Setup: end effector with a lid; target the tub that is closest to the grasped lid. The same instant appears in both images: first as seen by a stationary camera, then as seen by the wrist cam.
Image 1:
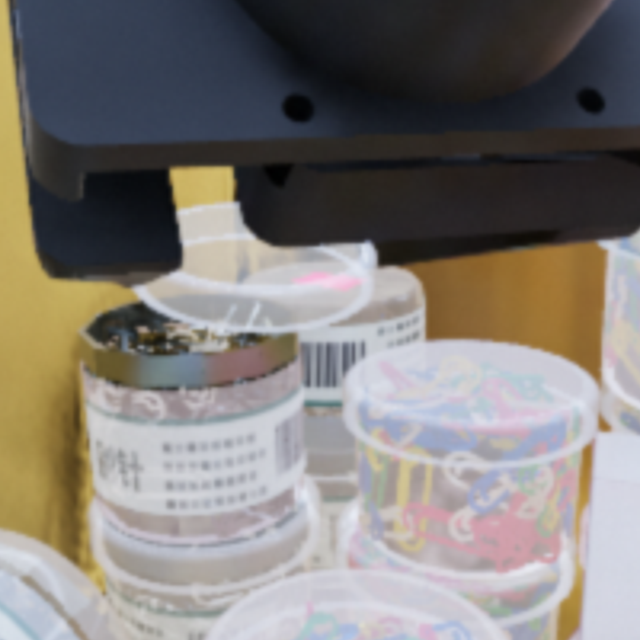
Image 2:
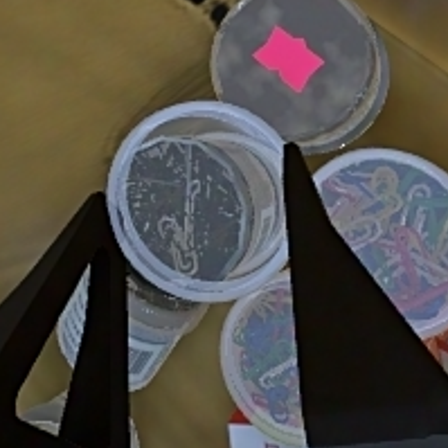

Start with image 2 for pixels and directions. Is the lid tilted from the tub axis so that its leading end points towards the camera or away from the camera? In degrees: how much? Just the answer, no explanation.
away, 1°

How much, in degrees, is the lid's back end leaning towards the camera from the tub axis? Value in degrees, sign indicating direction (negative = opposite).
+1

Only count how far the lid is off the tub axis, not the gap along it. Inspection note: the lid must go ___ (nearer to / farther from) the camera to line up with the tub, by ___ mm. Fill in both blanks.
Farther from, 16 mm

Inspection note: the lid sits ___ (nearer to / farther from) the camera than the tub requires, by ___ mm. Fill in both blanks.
Nearer to, 16 mm

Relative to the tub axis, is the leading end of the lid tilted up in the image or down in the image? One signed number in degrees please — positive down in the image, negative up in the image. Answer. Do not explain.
-10
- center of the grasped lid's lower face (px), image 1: (252,278)
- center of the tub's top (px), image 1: (189,321)
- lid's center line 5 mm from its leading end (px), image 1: (253,258)
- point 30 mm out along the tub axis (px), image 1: (181,188)
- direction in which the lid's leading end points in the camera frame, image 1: [-0.04, 0.89, 0.45]
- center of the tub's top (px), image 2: (170,215)
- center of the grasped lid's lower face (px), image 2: (206,196)
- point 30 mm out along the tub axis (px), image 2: (123,228)
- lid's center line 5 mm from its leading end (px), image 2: (202,201)
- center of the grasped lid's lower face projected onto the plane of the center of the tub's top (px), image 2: (215,194)
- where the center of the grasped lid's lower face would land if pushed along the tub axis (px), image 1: (254,310)
